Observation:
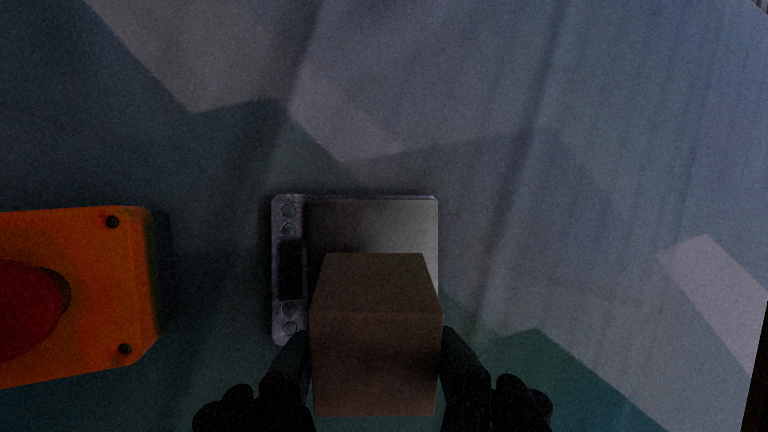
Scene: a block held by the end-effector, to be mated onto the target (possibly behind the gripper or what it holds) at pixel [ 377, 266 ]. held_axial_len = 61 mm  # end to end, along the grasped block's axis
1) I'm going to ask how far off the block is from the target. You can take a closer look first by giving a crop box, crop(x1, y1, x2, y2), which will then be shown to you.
crop(170, 90, 510, 430)
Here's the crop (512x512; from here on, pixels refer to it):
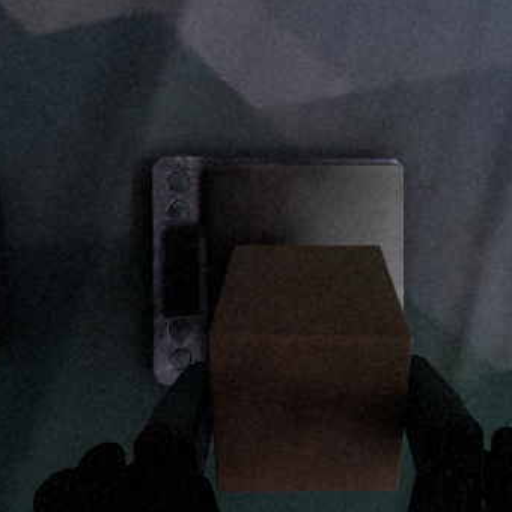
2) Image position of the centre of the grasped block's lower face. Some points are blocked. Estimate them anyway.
[307, 308]
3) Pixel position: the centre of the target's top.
[312, 265]
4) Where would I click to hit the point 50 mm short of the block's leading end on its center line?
[309, 394]
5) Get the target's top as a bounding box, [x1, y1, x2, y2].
[205, 161, 405, 380]
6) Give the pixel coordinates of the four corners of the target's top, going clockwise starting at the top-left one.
[205, 161], [405, 163], [405, 355], [207, 380]
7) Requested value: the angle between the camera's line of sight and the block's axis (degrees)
33°
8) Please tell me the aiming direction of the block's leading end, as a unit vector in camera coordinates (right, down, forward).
[-0.05, -0.33, 0.94]
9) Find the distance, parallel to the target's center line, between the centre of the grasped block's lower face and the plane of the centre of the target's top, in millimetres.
31 mm
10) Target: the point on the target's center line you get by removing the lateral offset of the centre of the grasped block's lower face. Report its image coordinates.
[332, 276]
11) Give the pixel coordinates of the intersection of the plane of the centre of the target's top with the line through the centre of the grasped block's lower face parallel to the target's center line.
[289, 293]
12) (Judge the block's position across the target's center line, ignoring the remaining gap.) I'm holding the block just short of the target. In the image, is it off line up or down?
down
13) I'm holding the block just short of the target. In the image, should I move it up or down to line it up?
up
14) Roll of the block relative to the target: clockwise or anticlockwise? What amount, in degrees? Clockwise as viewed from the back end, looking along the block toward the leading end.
Anticlockwise, 2°
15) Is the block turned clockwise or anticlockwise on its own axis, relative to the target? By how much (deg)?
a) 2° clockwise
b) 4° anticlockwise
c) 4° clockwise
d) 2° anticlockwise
d
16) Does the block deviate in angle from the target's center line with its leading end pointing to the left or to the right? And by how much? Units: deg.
Right, 14°
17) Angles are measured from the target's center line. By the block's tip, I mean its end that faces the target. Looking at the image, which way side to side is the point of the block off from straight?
Right
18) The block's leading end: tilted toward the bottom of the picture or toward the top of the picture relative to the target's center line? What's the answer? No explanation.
Up
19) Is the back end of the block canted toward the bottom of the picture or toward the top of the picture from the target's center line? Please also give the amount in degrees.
Down, 18°
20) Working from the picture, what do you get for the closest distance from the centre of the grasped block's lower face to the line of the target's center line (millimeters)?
17 mm
